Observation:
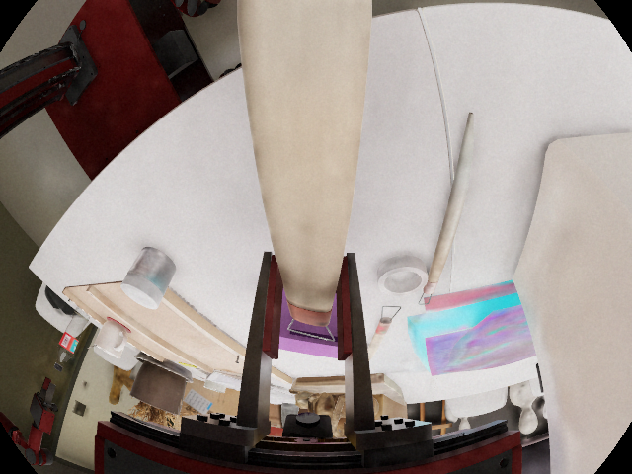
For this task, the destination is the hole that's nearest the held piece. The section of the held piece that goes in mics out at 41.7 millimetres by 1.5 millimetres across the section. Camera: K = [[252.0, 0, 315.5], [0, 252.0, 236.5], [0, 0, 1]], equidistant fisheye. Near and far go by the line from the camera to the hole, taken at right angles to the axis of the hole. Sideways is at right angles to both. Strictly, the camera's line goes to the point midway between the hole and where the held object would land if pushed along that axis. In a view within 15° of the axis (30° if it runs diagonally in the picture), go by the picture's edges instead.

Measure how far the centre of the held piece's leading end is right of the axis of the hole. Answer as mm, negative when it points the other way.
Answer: -3.3
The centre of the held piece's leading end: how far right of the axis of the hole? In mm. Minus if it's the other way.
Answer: -3.3
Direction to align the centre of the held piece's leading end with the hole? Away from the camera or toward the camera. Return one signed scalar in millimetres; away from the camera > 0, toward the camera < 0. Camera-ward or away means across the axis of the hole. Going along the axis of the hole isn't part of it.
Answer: 4.7
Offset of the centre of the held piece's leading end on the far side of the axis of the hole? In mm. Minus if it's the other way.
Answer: -4.7
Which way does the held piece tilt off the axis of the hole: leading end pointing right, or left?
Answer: right
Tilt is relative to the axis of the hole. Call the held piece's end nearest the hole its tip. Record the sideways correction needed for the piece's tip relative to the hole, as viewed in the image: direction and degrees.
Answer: Left, 5°
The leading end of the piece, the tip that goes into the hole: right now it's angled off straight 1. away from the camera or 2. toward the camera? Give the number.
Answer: 1
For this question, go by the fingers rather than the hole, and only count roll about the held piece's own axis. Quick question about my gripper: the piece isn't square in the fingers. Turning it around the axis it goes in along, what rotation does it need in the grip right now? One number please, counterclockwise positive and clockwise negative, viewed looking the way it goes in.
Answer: 14°
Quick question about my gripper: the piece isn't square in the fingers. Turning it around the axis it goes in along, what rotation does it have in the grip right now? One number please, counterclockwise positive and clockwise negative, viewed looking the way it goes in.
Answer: -14°
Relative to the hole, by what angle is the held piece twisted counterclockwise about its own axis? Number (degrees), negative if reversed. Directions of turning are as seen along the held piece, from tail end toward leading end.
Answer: -7
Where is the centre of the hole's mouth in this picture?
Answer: (315, 335)
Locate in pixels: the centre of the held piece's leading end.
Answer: (311, 335)
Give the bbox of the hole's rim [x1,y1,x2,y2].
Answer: [289, 328, 340, 342]
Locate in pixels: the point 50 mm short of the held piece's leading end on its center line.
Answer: (310, 318)
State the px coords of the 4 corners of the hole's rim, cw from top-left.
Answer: (290, 328), (340, 336), (339, 342), (289, 333)
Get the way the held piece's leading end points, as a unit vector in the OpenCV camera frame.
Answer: [-0.01, 0.58, 0.81]
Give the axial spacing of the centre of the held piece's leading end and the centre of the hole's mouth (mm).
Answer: 8.2 mm
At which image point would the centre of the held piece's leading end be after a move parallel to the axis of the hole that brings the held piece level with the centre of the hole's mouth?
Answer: (309, 338)
